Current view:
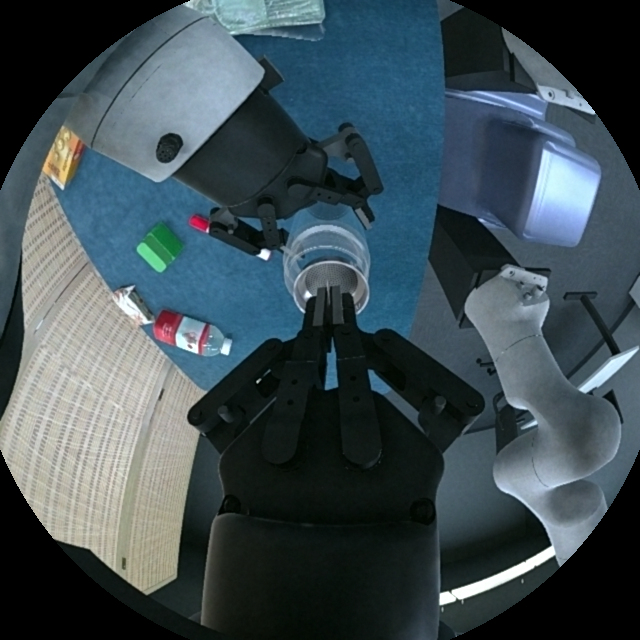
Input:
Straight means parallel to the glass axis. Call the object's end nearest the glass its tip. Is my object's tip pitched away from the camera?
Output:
Yes.
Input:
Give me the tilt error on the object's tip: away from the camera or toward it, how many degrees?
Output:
Away from the camera, 6°
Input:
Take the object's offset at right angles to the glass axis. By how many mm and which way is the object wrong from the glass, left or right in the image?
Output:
3.8 mm right
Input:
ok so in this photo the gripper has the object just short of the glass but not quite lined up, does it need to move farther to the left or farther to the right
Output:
farther to the left
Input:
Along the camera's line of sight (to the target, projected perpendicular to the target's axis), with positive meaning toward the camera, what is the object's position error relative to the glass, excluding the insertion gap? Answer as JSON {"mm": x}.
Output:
{"mm": 2.3}
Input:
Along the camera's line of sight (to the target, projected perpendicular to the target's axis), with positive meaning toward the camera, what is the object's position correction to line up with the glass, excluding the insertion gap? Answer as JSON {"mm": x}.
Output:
{"mm": -2.3}
